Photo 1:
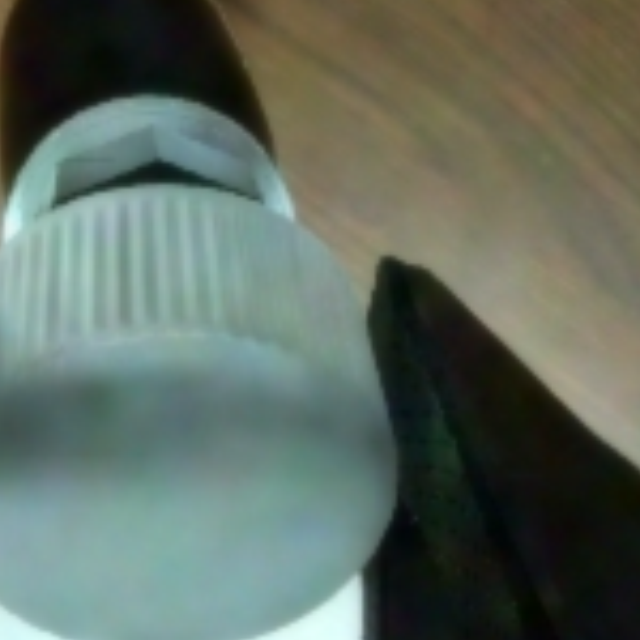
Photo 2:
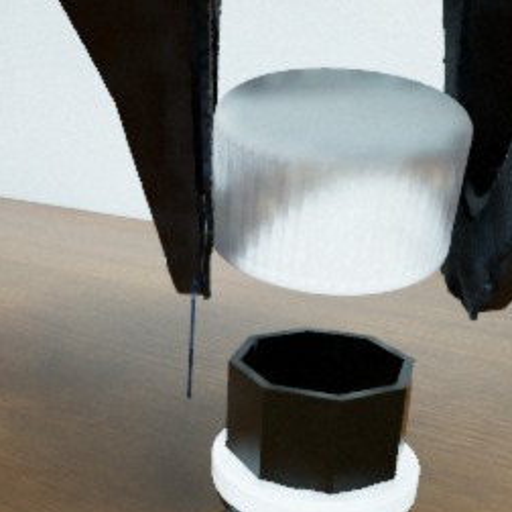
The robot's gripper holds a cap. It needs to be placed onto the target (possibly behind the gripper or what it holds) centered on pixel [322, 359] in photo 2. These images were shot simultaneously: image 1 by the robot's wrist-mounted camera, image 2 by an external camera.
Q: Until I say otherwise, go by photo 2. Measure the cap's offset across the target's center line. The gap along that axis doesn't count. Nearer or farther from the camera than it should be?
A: farther
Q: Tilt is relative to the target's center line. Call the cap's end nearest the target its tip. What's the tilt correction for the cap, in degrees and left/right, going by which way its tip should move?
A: 3° right
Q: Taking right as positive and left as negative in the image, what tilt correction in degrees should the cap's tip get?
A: 3°
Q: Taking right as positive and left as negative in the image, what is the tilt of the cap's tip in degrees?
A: -3°
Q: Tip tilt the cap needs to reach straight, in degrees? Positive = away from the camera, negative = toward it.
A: -14°
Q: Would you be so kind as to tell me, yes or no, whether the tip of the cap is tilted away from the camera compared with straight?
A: Yes
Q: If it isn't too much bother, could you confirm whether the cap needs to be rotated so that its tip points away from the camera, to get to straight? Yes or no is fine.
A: No
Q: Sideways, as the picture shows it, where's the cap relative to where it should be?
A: Too far left
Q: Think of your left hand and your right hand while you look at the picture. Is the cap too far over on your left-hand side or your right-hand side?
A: It's too far over on the left-hand side.
